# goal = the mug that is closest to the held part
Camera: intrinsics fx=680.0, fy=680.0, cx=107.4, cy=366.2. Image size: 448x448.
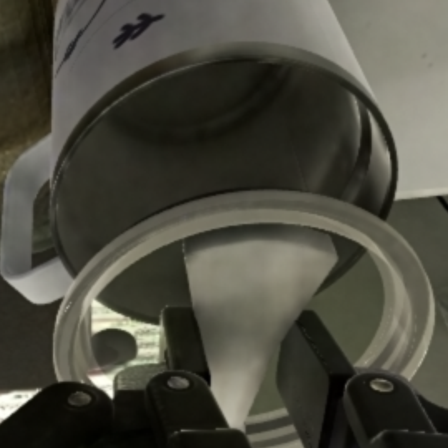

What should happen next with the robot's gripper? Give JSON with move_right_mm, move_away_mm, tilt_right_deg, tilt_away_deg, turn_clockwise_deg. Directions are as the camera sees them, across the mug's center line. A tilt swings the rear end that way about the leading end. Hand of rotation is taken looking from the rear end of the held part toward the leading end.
{"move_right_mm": 1.9, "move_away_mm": -13.7, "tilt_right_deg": 0, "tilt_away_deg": 5, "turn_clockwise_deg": 0}
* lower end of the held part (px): [232, 328]
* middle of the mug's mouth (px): [220, 220]
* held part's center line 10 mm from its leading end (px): [237, 358]
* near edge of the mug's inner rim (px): [192, 69]
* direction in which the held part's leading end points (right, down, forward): [0.00, -0.75, 0.67]
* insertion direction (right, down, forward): [-0.03, -0.80, 0.60]
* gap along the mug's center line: 25.2 mm
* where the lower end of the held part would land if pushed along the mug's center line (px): [219, 258]
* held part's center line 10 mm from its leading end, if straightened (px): [238, 360]
